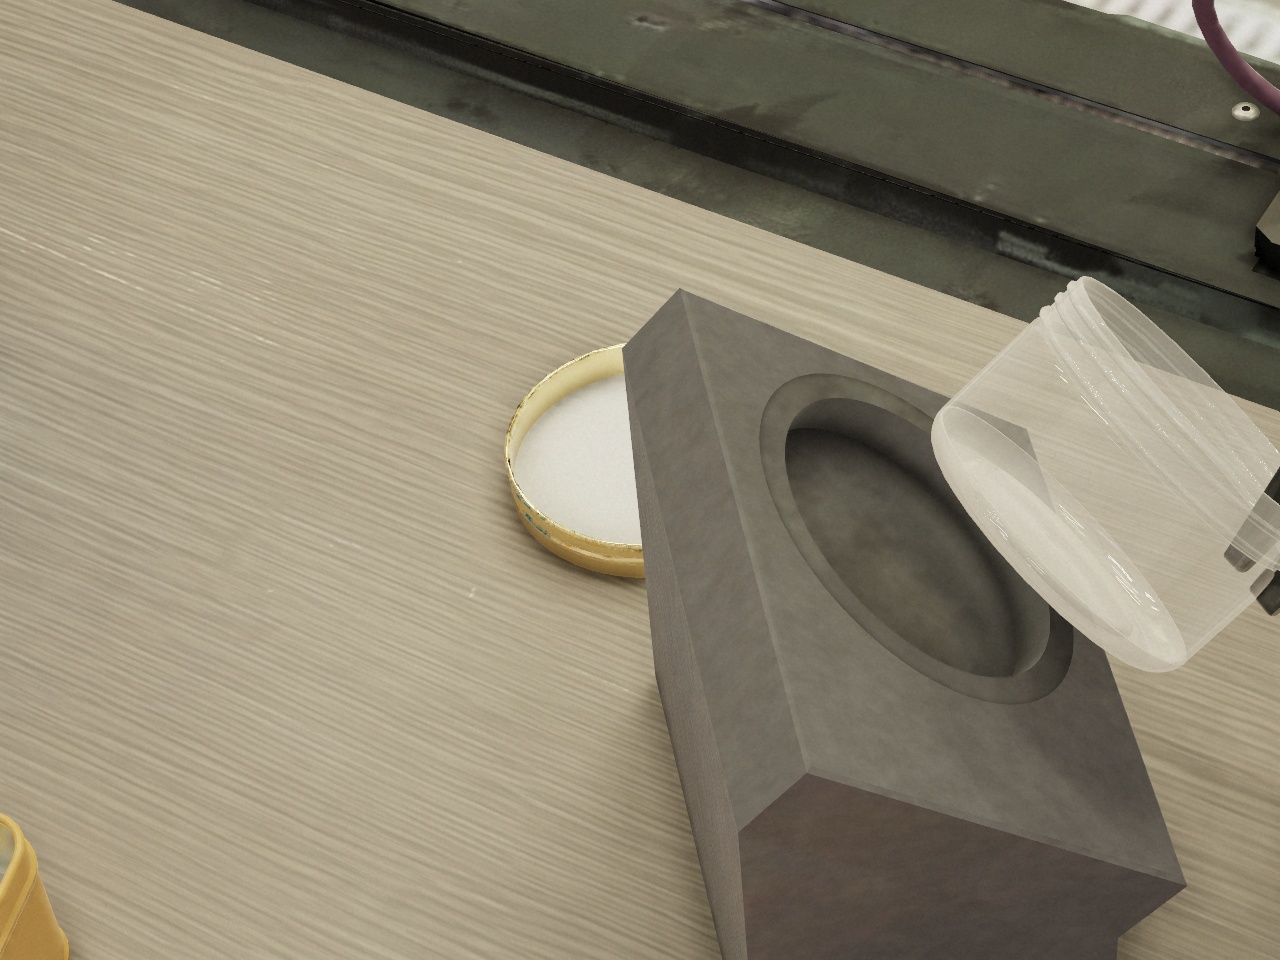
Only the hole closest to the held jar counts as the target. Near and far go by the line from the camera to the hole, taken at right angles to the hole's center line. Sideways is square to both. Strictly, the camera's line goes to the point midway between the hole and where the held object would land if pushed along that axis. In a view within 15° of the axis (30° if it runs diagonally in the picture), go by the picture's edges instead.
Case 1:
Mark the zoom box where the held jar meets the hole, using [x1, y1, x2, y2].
[610, 260, 1280, 930]
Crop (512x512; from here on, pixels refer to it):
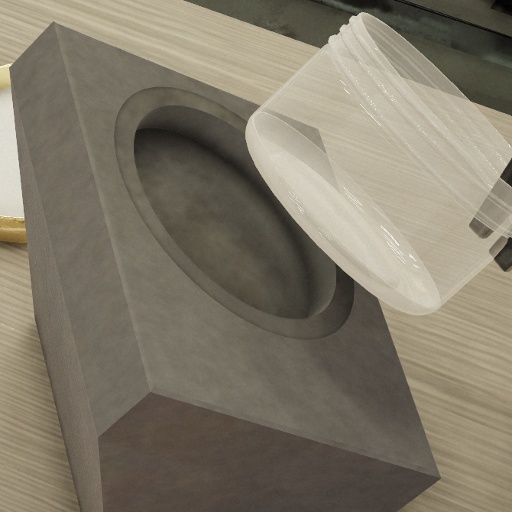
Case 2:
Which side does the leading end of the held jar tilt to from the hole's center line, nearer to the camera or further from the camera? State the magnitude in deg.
17° nearer
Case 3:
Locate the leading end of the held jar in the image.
(330, 224)
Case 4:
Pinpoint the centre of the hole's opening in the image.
(236, 209)
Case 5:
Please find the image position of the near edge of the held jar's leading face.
(311, 242)
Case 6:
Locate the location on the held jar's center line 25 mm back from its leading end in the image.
(389, 169)
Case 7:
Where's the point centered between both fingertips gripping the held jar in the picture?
(488, 241)
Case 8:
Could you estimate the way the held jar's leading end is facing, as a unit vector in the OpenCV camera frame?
[-0.68, 0.67, 0.28]
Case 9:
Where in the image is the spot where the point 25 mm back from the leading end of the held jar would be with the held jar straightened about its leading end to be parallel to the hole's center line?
(385, 176)
